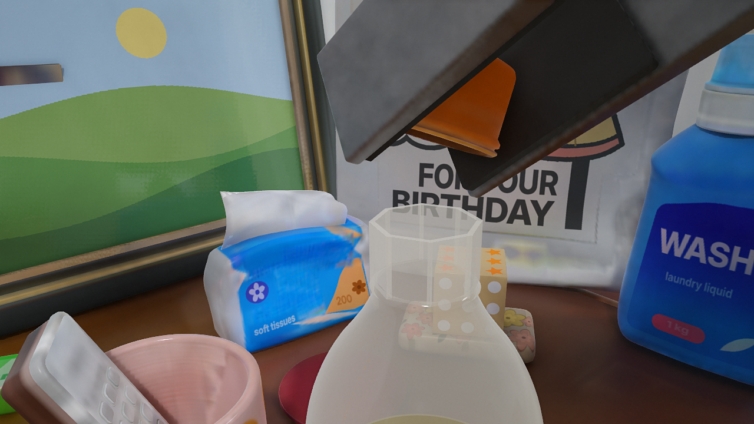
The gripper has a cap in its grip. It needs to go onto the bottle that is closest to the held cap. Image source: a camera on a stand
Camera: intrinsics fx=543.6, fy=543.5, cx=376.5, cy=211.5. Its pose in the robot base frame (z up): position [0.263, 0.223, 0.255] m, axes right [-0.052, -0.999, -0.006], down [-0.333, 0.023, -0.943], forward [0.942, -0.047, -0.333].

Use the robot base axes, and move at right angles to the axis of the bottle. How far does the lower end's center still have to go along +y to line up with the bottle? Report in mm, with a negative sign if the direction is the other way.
-1
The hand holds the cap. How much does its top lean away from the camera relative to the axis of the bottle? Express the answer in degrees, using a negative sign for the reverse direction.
14.7
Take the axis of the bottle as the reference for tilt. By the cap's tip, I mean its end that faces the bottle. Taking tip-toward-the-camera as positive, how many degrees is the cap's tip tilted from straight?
14.7 degrees
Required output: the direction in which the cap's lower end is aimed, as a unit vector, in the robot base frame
[-0.20, 0.31, -0.93]
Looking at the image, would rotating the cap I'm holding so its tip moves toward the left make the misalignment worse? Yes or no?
Yes
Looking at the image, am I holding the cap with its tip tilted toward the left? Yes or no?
Yes
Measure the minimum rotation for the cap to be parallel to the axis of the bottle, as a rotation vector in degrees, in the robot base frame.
[-18, -12, 0]
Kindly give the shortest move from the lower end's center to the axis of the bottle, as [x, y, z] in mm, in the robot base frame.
[0.9, -0.6, 0.0]
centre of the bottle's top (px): [426, 220]
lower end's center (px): [426, 137]
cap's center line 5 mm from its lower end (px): [432, 116]
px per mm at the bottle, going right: 4.0
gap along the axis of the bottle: 21 mm
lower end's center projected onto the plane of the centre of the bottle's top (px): [424, 221]
